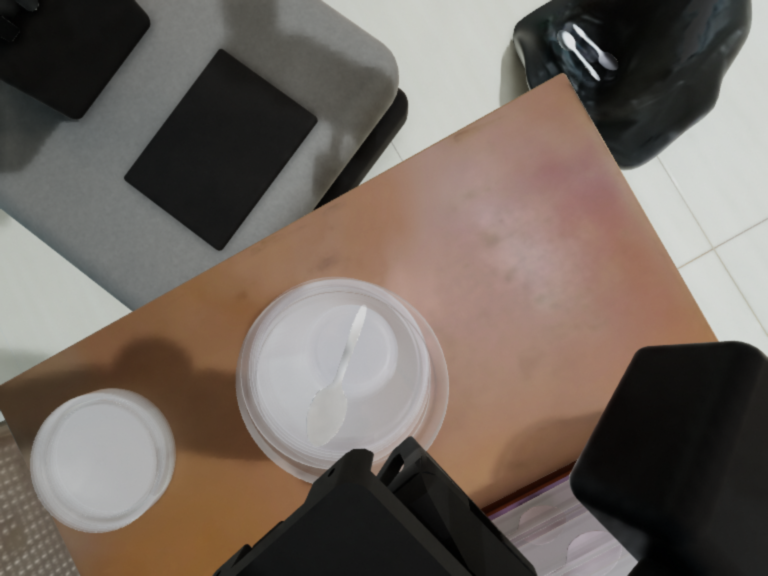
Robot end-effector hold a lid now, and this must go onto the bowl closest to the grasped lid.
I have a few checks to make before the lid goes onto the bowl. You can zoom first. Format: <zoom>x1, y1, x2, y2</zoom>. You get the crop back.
<zoom>120, 156, 540, 576</zoom>
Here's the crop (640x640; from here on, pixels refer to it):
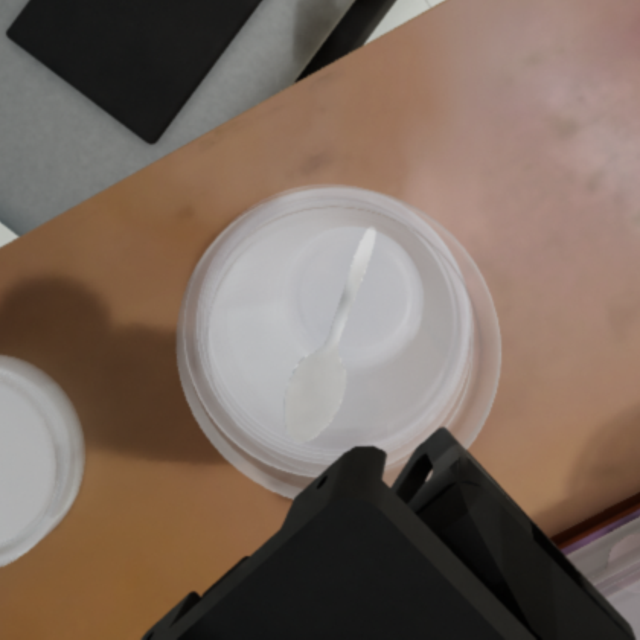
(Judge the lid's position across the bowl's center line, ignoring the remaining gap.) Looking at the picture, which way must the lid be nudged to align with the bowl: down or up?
Up
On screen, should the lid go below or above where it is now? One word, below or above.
above
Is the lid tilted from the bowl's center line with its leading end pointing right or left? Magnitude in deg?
Right, 2 degrees
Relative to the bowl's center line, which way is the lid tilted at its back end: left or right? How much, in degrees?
Left, 2 degrees
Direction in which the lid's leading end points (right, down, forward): [0.06, -0.08, 0.99]
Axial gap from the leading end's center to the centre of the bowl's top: 9.8 mm
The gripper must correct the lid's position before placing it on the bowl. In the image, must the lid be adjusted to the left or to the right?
To the left
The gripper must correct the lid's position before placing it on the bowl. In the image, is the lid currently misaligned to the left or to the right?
To the right
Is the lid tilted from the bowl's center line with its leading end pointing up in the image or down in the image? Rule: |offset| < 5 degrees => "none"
Up
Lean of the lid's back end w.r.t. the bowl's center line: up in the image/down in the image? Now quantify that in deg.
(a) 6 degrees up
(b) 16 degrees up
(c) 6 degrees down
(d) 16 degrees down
c
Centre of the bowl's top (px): (326, 330)
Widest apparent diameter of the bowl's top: 296 px
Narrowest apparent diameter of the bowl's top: 287 px
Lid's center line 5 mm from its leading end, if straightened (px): (336, 349)
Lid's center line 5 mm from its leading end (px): (335, 350)
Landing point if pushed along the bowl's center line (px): (342, 338)
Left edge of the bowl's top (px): (181, 329)
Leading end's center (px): (338, 345)
